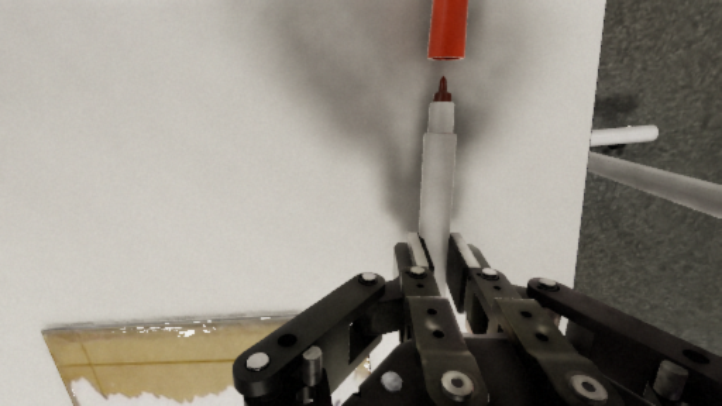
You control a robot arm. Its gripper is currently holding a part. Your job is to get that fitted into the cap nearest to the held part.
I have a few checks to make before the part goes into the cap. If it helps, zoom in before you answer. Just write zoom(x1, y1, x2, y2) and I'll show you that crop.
zoom(380, 0, 530, 150)
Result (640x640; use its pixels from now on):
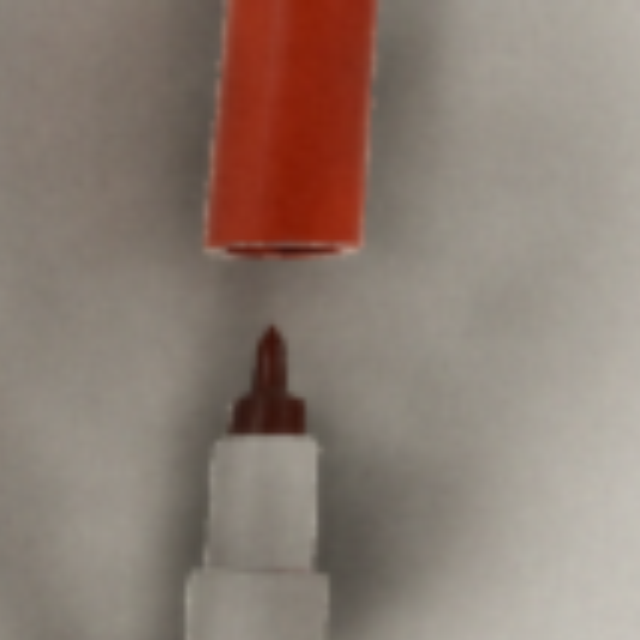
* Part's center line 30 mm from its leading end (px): [255, 610]
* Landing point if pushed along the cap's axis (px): [278, 251]
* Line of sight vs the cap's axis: 85°
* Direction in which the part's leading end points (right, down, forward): [0.02, -0.99, -0.17]
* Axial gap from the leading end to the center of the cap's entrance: 7.0 mm
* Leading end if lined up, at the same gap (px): [275, 323]
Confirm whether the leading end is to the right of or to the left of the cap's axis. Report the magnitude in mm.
Left, 0.3 mm
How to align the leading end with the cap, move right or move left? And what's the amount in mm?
Right, 0.3 mm
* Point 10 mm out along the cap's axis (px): [272, 353]
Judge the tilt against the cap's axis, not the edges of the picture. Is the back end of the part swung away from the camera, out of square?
No
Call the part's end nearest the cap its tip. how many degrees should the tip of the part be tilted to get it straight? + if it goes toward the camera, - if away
+8°
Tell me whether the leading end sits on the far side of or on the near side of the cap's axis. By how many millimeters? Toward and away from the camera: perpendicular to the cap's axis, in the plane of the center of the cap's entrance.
Unclear from this view: probably between 20.0 mm to the near side and 5.0 mm to the far side. A closer look or another angle would help.
